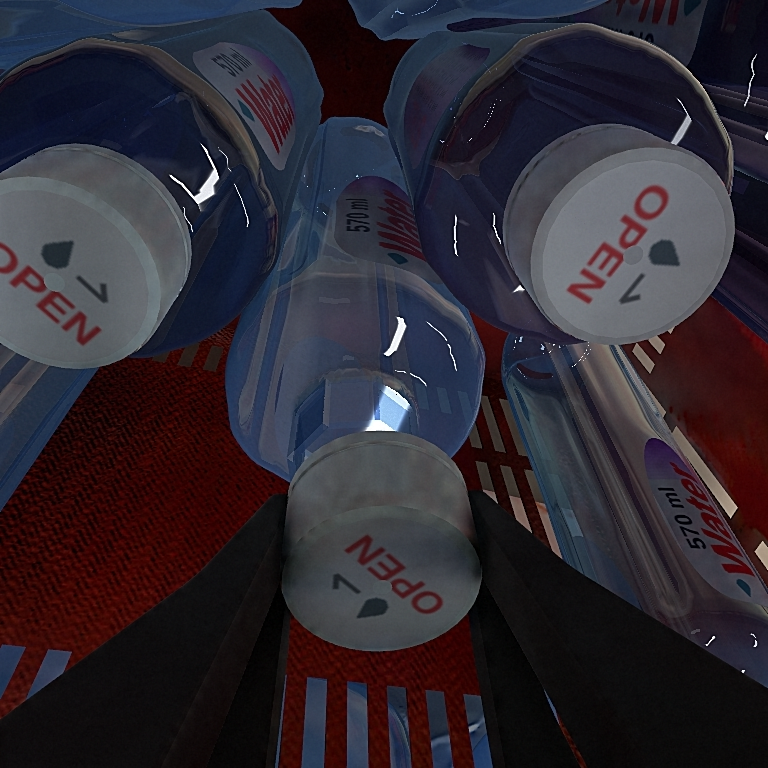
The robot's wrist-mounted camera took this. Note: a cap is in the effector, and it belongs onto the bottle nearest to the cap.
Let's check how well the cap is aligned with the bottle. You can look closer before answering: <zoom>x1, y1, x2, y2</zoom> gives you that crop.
<zoom>240, 340, 510, 610</zoom>
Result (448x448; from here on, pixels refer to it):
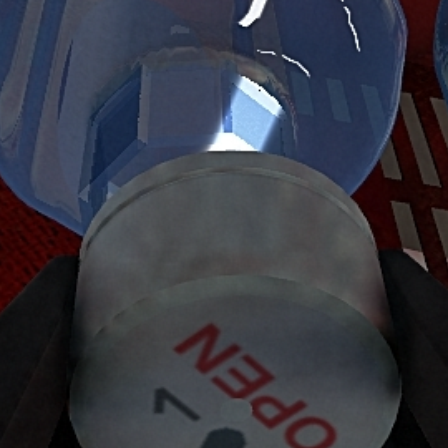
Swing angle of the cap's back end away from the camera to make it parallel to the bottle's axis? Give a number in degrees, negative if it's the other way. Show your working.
Leading end at (228,272)
10 mm back along its center line: (231,337)
If it were straight, that would be at (231,340)
The difference has a component of 3.1 px toward the camera
At about 7.27 px/mm, that's 3.1 / 7.27 = 0.4 mm
Its back end leans asin(0.4 / 10) = 2° that way, so its leading end points away from the camera
Final answer: 2
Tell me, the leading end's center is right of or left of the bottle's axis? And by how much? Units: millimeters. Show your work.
Leading end at (228,272), bottle at (192,224)
Gap along the axis ≈ 7.9 mm
Pushed straight on, it lands at (225,225)
Its miss has a component of 33.4 px right
Scale that way ≈ 8.78 px/mm
Offset = 33.4 / 8.78 = 3.8 mm
Final answer: right, 3.8 mm
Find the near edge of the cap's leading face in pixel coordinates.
(225,146)
